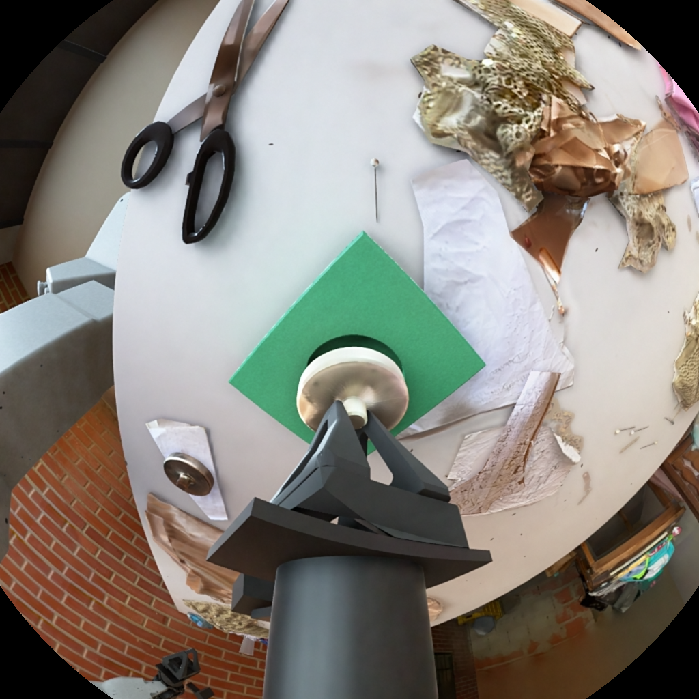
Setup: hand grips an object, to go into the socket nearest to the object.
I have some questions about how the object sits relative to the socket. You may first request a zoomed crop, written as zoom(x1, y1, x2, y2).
zoom(250, 250, 430, 430)
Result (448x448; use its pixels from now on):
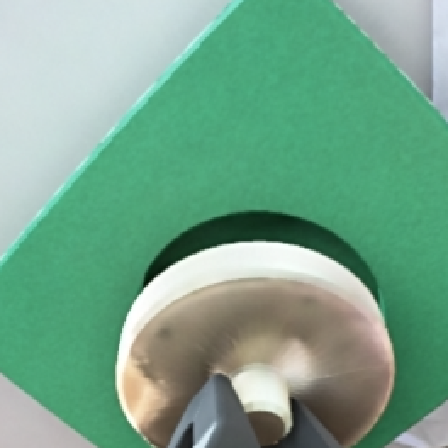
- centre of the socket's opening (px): x=259, y=329
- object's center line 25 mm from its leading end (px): x=258, y=421
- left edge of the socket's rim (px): x=133, y=320
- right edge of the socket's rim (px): x=384, y=336
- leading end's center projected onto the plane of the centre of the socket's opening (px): x=256, y=326
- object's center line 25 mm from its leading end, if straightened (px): x=250, y=413
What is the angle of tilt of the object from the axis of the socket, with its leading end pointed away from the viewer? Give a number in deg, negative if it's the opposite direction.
-6
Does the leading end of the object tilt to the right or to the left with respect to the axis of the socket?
left
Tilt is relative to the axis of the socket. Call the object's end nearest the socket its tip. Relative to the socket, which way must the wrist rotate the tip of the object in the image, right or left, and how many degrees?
Right, 5 degrees
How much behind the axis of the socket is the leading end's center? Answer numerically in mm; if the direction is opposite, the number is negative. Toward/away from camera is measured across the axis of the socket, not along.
-1
